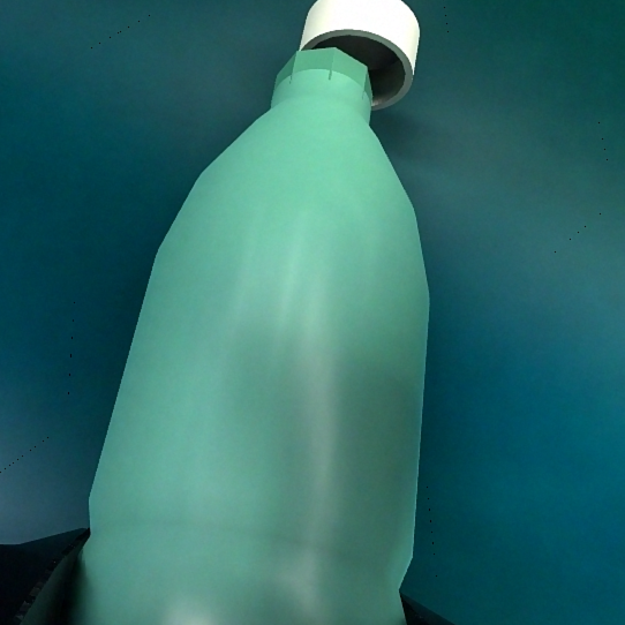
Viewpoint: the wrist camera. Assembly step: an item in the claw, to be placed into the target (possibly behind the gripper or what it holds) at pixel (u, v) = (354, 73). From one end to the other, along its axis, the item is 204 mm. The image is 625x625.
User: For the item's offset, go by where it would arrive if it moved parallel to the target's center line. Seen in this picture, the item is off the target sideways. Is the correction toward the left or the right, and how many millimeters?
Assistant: Toward the right, 6.8 mm

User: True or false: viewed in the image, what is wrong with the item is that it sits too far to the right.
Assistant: False

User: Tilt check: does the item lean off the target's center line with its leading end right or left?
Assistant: Left

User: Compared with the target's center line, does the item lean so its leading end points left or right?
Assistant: Left

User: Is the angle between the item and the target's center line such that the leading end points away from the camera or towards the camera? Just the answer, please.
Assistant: Away

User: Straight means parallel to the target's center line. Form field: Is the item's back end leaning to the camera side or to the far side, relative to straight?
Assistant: The back end leans 7° to the camera side.
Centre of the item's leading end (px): [324, 85]
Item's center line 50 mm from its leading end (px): [298, 242]
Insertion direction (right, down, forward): [0.20, -0.91, 0.37]
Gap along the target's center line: 5.5 mm
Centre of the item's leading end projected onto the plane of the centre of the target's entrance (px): [328, 68]
